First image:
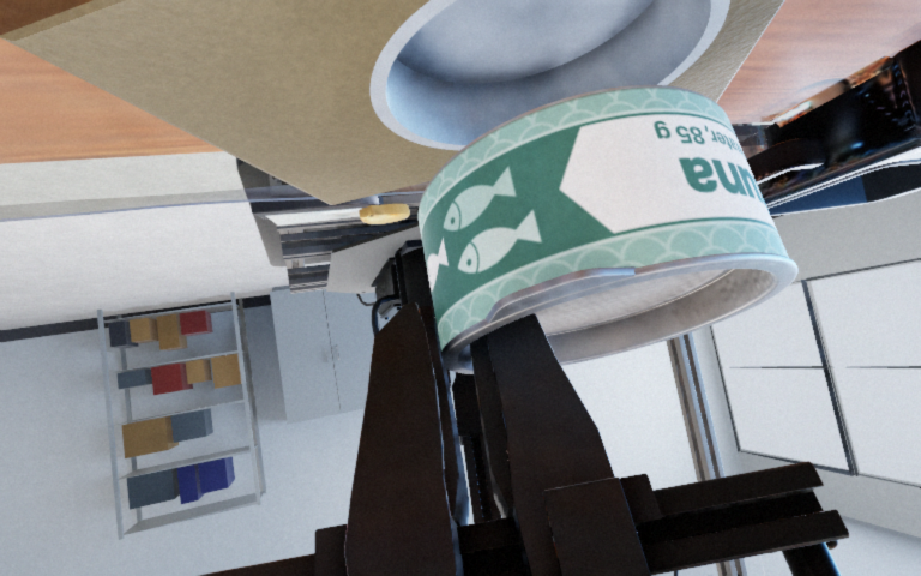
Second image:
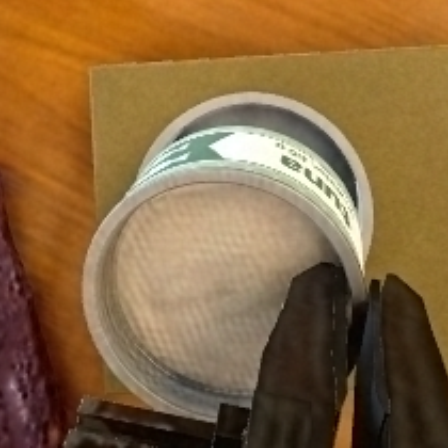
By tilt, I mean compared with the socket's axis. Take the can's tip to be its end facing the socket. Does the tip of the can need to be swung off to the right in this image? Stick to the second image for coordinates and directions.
No.

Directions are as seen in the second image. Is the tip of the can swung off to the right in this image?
Yes.

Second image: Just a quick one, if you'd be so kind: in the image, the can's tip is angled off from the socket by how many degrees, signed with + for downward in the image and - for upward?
-13°

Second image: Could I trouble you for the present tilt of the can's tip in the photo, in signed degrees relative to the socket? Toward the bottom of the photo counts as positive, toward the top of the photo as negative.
-13°

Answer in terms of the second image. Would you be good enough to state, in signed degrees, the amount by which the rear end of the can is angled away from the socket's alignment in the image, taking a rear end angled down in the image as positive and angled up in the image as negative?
+13°
